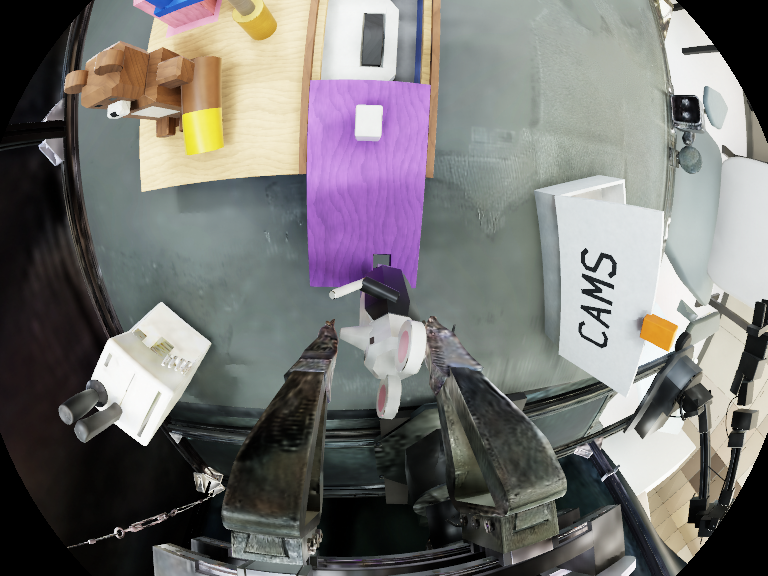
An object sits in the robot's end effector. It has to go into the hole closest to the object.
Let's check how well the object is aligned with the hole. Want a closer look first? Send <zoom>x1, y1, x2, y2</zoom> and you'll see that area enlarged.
<zoom>320, 220, 420, 320</zoom>
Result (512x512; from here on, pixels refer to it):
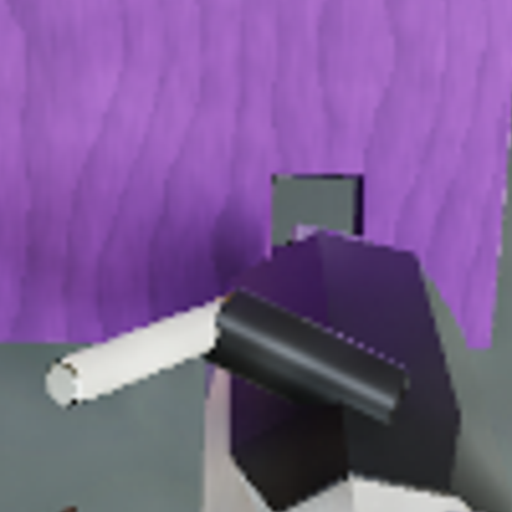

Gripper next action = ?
Swing the object's back end 4° nearer to the camera, pivoting on its leading end. Roll it 12° anticlockwise, as seen from its back end. Move the object 2 mm nearer to the camera. Then push it straight in.

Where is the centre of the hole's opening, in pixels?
[315, 219]

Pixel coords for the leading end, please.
[321, 255]

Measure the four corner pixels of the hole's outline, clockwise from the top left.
[271, 175], [363, 177], [358, 263], [268, 261]

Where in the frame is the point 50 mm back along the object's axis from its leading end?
[351, 478]

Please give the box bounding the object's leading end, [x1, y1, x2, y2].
[281, 219, 362, 291]

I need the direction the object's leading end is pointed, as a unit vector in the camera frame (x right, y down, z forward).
[-0.06, -0.47, 0.88]

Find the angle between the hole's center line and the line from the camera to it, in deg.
19°

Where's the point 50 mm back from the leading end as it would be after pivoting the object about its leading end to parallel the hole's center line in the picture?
[355, 447]

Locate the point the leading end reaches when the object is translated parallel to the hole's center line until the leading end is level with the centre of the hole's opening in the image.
[317, 230]

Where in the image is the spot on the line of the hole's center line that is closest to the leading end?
[320, 244]

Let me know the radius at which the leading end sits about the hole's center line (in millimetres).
2 mm
